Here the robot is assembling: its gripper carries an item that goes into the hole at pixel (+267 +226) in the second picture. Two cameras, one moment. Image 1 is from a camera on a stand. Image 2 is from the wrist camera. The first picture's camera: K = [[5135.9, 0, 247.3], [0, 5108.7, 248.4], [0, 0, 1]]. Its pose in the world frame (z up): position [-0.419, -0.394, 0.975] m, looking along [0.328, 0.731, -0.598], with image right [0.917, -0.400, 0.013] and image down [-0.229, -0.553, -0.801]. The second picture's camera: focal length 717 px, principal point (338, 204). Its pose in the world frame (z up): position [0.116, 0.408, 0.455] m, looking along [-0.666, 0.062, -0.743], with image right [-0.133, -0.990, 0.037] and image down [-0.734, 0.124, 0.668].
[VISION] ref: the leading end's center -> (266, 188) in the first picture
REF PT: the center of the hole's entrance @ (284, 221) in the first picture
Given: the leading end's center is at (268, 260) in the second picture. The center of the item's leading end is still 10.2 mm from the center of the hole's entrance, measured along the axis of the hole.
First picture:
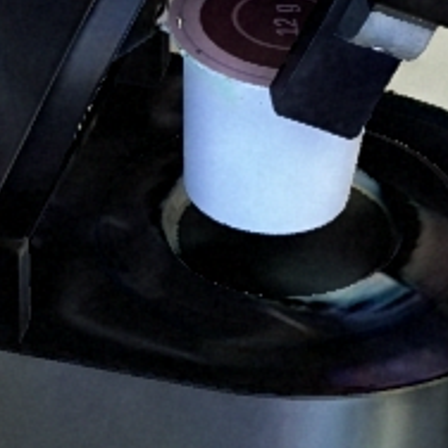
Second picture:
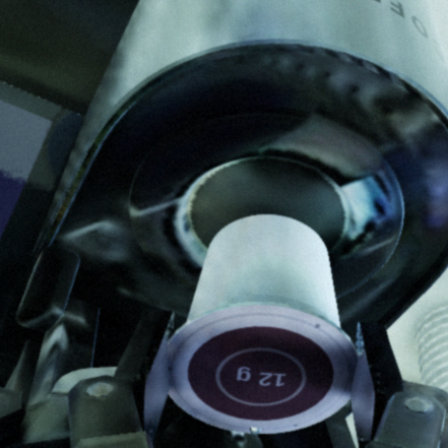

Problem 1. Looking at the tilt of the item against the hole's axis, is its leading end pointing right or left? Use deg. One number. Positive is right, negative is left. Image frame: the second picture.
0

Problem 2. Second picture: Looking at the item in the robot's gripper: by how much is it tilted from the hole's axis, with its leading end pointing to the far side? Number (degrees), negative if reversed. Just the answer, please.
4

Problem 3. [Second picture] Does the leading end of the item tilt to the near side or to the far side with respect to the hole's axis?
far side

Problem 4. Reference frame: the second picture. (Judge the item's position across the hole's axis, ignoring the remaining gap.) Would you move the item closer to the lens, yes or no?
Yes

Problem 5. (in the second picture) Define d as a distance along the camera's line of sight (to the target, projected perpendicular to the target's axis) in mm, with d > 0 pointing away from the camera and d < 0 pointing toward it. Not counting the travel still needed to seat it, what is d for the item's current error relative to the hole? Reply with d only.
4.4

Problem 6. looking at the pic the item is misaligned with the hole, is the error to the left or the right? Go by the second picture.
to the right

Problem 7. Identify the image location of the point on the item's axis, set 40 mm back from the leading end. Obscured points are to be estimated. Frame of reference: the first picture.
(282, 39)

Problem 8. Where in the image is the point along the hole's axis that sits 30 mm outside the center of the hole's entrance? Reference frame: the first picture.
(286, 112)

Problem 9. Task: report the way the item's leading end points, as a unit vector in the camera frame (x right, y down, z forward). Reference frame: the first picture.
[-0.09, 0.81, 0.58]

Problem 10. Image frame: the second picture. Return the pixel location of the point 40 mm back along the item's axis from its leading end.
(262, 363)

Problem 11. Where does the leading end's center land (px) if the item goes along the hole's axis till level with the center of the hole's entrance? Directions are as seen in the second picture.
(269, 236)

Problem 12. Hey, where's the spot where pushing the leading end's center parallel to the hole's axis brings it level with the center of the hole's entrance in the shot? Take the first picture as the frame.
(265, 224)

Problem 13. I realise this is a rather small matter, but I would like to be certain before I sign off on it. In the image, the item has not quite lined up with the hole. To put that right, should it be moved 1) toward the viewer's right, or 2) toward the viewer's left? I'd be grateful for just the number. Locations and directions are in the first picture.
1

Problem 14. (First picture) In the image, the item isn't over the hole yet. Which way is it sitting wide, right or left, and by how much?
Left, 4.2 mm
